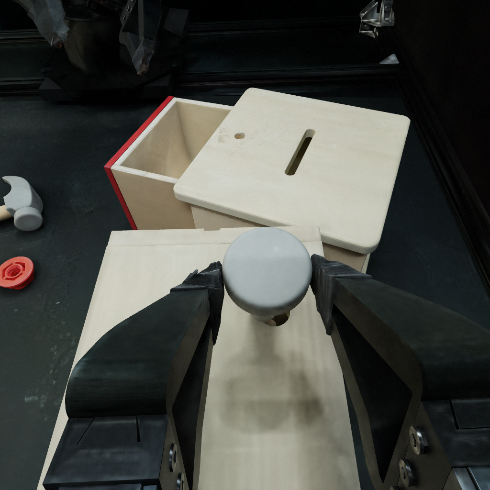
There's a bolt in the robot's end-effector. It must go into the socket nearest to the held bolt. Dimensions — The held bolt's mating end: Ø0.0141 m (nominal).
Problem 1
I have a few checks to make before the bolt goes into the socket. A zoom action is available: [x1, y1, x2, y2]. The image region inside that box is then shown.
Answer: [200, 210, 330, 340]
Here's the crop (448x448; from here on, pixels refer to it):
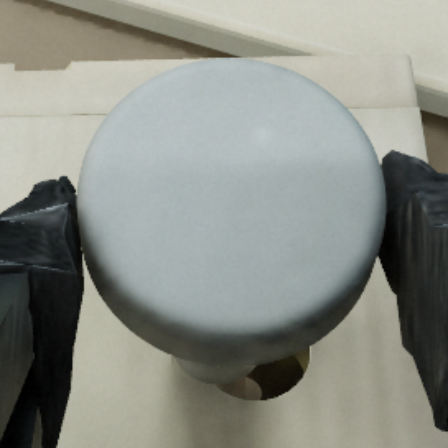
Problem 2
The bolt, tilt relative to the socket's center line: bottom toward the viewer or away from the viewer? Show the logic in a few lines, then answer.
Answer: If it were straight, the bolt would be seen about 28° from end-on
It's seen about 17° from end-on
Its top leans 28 - 17 = 11° toward the viewer, so its bottom points away from the viewer
Final answer: away
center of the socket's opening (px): (254, 348)
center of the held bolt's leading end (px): (217, 339)
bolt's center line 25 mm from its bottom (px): (222, 282)
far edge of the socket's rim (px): (254, 299)
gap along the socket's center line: 2.2 mm
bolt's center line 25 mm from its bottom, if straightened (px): (216, 248)
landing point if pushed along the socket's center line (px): (217, 346)
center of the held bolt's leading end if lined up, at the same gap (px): (254, 341)
